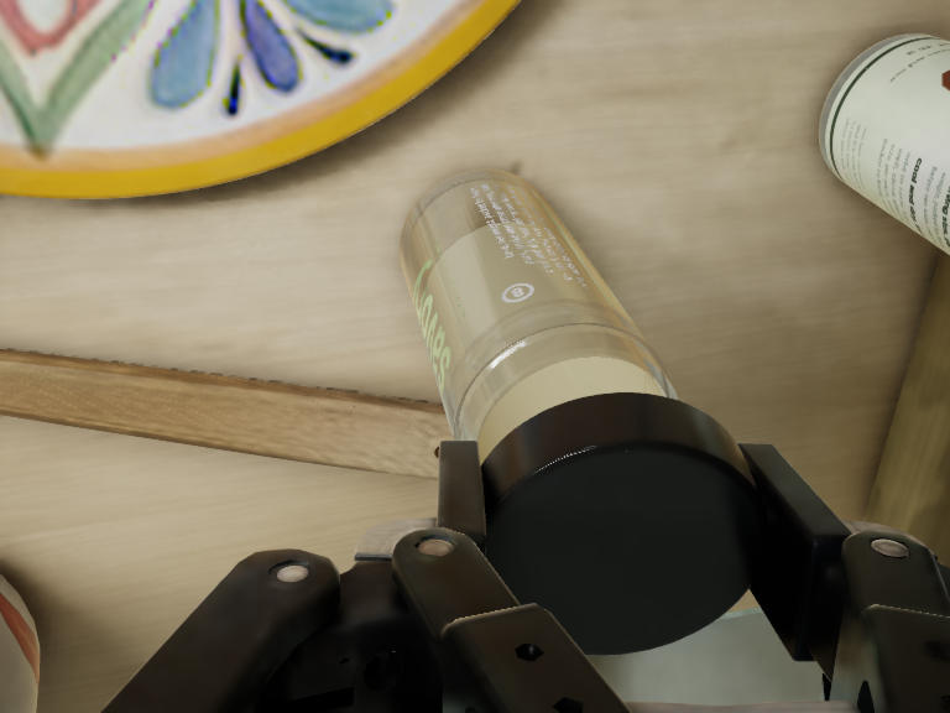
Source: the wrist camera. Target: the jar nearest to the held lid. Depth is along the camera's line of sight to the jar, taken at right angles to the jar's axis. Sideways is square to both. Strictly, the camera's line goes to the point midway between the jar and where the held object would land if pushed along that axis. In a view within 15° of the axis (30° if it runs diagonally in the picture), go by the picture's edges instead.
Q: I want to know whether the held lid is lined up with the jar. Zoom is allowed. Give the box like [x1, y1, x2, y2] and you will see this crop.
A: [370, 153, 930, 713]
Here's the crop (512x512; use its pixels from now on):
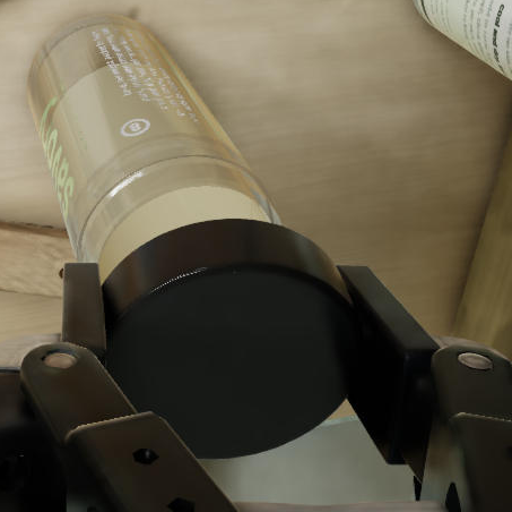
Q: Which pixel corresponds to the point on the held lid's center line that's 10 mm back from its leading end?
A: [226, 359]
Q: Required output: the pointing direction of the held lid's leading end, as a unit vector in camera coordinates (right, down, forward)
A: [-0.05, -0.54, 0.84]
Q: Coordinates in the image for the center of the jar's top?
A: [188, 265]
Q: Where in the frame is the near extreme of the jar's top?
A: [151, 190]
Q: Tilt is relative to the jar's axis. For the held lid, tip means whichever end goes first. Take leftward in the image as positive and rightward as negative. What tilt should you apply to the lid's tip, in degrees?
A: 8°
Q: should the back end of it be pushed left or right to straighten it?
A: right
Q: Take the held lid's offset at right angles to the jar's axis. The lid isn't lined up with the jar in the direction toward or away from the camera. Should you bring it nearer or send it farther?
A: Farther
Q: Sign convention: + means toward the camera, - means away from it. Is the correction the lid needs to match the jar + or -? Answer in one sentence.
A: The correction is -.
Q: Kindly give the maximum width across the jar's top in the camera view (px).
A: 204 px
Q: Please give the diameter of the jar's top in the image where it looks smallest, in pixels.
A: 154 px
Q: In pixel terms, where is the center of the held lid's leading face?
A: [217, 322]
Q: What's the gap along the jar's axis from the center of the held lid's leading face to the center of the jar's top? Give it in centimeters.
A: 2.3 cm
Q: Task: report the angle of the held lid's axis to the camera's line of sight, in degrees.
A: 44°
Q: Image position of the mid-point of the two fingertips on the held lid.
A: [209, 303]
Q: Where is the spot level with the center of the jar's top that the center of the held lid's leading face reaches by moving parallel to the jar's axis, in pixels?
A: [183, 253]
